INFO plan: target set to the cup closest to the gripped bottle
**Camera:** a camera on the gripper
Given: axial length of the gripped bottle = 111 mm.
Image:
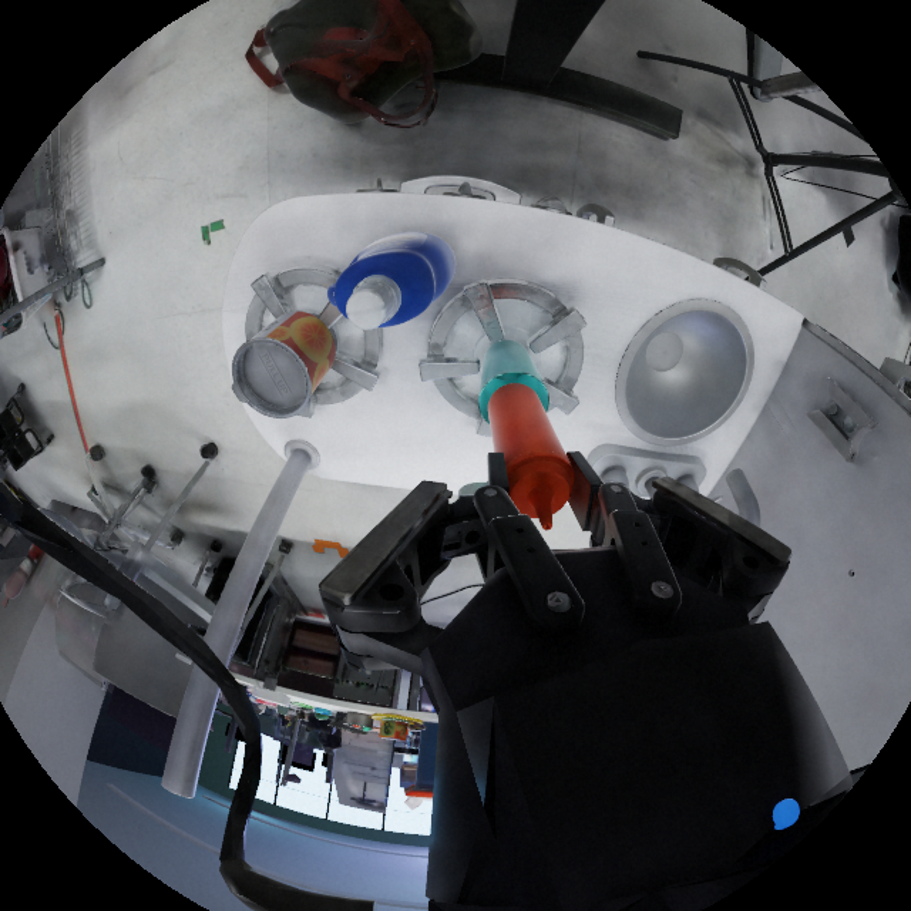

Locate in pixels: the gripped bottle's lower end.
(514,407)
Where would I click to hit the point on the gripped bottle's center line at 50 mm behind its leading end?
(526,447)
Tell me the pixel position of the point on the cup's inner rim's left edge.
(479,408)
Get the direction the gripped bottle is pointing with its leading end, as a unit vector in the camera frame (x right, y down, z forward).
[0.01, -0.53, 0.85]
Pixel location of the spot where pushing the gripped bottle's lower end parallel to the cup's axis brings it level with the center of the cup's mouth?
(513,403)
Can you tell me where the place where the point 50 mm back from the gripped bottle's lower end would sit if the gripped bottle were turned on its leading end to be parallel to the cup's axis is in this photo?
(521,458)
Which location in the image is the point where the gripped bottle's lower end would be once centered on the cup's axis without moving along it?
(514,407)
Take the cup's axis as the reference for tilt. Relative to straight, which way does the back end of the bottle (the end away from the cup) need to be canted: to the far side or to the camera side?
Far side
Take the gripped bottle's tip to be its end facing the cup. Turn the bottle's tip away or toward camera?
toward
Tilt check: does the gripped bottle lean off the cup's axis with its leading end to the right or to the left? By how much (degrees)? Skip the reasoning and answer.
Left, 4°
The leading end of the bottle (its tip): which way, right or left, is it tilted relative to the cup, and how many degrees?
Left, 4°
